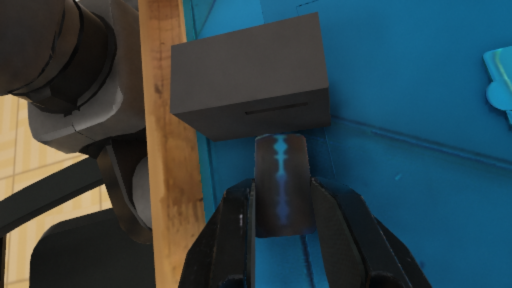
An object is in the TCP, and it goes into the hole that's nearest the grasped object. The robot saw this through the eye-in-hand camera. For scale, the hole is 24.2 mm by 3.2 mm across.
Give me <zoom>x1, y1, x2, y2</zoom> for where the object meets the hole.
<zoom>130, 48, 370, 288</zoom>
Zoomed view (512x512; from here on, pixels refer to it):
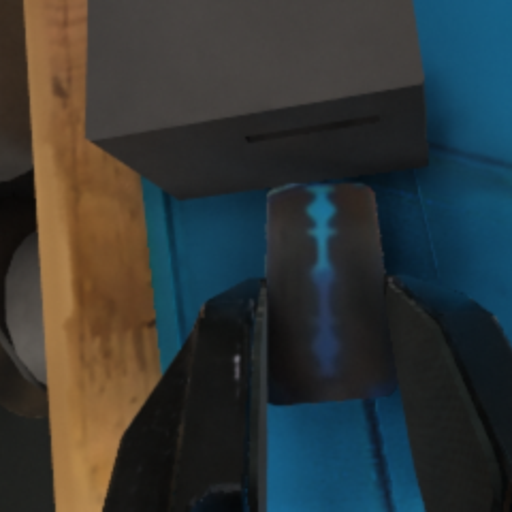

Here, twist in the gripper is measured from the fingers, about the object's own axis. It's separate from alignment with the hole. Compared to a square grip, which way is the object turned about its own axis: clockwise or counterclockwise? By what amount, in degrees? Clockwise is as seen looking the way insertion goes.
Counterclockwise, 1°

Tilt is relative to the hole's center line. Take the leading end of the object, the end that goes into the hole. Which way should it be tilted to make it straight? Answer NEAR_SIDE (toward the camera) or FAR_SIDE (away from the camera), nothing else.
NEAR_SIDE

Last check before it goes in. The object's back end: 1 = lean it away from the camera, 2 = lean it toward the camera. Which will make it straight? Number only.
1

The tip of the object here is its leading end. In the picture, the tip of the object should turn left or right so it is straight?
left

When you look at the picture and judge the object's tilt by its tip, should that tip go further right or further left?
The tip should go further left.

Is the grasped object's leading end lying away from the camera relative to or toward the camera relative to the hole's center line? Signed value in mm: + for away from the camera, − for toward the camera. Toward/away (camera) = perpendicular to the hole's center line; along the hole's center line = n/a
11

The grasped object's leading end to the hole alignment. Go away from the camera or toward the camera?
Toward

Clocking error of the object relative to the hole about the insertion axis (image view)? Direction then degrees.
CW 14 deg

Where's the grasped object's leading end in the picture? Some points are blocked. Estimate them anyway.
(320, 183)

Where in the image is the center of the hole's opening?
(311, 129)

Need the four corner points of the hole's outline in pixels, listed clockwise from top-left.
(244, 136), (378, 114), (380, 121), (249, 143)

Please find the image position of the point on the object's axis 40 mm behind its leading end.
(328, 399)

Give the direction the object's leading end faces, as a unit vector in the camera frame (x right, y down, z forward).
[0.00, -0.91, 0.42]

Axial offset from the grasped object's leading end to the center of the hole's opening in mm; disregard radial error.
7 mm

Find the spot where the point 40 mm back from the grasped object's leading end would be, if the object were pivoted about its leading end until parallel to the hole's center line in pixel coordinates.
(340, 400)

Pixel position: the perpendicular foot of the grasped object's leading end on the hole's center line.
(314, 164)

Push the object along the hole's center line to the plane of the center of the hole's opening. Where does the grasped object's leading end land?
(317, 151)

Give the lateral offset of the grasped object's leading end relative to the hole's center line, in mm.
11 mm
